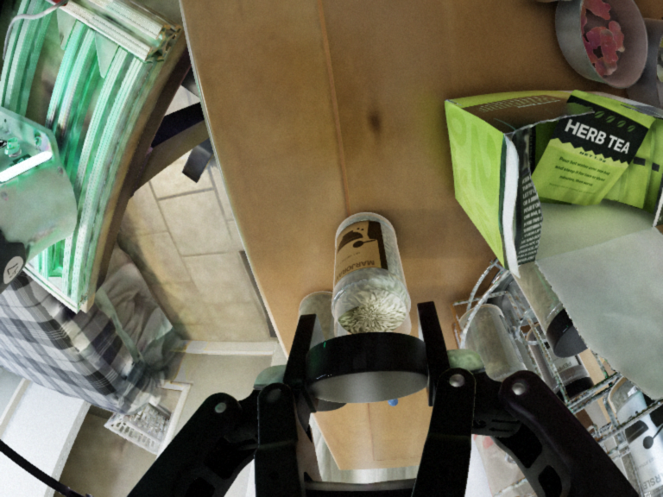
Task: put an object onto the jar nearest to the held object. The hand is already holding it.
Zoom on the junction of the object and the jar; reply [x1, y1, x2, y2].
[160, 110, 510, 460]
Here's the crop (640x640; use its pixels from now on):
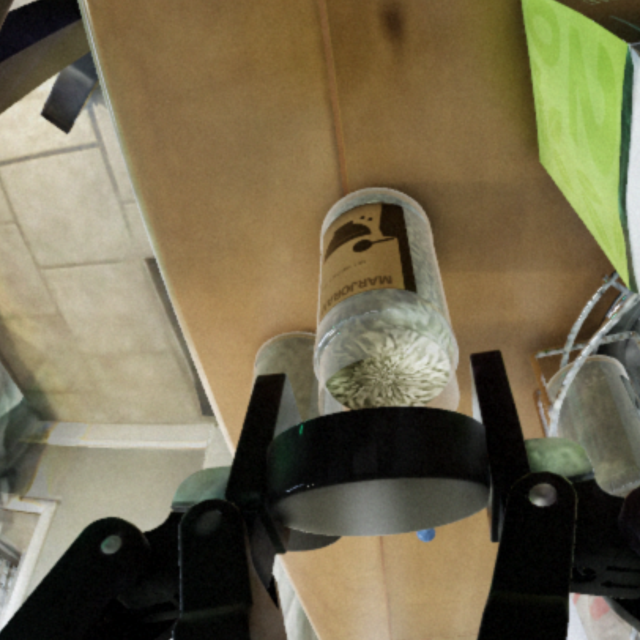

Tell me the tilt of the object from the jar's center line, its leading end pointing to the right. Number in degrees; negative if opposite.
-1

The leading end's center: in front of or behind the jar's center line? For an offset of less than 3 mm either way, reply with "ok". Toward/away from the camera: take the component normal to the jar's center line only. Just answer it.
in front

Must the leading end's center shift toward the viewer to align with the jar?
no

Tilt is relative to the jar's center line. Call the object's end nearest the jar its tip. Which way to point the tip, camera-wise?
Away from the camera.

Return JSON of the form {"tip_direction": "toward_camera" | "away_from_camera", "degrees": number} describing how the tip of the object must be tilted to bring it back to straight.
{"tip_direction": "away_from_camera", "degrees": 14}
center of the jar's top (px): (387, 376)
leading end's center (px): (378, 452)
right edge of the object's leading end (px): (487, 441)
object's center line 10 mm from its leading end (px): (381, 499)
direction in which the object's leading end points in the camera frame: [-0.01, -0.75, 0.66]

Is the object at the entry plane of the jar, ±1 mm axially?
no
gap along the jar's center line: 46.8 mm
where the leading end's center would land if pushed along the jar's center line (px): (371, 304)
